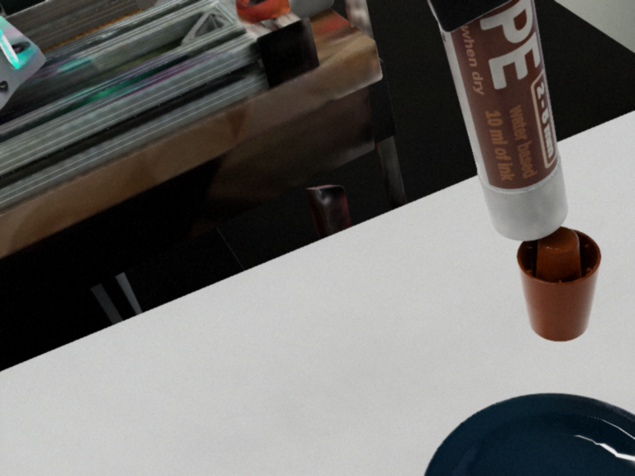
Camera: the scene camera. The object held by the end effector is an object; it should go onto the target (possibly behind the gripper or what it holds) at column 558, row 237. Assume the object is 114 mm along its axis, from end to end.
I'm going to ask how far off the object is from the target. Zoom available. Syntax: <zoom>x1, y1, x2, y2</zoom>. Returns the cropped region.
<zoom>415, 50, 635, 270</zoom>
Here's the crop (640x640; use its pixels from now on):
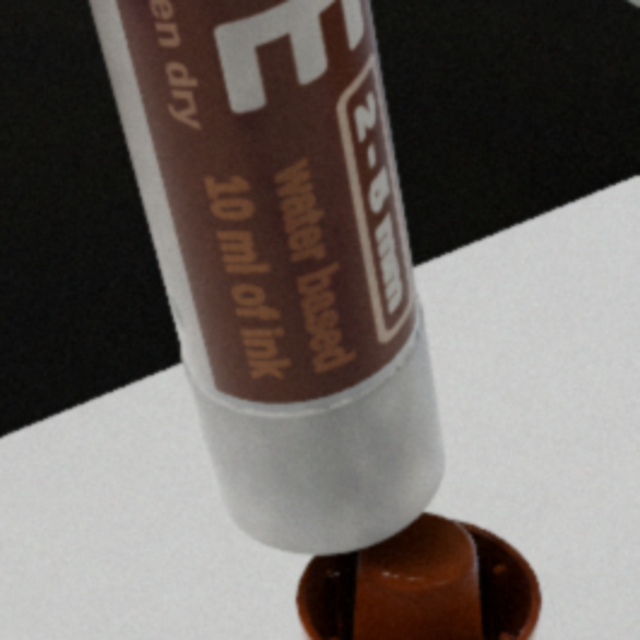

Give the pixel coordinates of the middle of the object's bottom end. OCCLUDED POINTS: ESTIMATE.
(330, 471)

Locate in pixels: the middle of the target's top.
(416, 545)

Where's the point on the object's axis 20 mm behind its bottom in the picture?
(291, 291)

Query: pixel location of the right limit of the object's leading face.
(446, 459)

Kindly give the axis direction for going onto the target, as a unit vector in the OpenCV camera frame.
[0.21, 0.71, 0.67]

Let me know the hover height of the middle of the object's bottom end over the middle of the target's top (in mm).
2.4

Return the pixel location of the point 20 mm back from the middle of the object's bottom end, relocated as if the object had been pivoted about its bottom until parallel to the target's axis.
(322, 272)

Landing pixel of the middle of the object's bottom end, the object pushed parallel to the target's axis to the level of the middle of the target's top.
(330, 493)

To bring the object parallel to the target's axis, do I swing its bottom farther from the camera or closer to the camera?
Closer

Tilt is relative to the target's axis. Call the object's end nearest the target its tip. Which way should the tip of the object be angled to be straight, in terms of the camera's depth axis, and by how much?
Toward the camera, 5.2°

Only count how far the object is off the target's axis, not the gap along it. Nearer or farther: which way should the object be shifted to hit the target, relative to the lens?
Nearer

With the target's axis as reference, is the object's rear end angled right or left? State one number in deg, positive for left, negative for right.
6.3
